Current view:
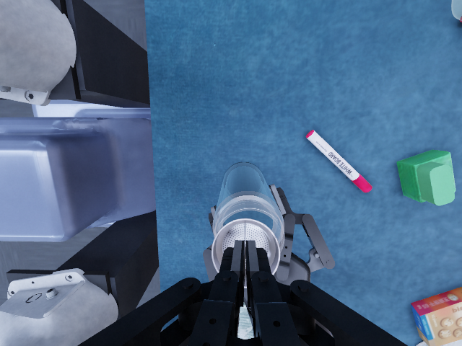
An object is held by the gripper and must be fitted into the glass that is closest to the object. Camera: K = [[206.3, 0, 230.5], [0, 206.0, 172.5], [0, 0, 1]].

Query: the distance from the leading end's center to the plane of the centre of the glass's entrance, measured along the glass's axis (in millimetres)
13.8 mm
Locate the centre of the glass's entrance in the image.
[249, 239]
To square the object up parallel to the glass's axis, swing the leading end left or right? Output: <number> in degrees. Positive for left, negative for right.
0.3
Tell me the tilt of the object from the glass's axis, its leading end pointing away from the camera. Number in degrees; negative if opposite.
16.2
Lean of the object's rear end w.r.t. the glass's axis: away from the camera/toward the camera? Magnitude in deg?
toward, 16.2°
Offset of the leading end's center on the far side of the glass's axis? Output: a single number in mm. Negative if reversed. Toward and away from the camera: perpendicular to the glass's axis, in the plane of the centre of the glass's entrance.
-2.4
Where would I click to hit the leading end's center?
[245, 246]
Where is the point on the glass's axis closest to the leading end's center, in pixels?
[250, 249]
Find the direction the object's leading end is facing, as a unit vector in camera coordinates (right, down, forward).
[0.06, 0.05, 1.00]
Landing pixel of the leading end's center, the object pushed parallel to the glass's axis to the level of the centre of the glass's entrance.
[244, 237]
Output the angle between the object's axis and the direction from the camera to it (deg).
17.0°
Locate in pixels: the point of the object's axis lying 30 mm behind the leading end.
[245, 260]
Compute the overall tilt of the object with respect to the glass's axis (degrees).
16.2°
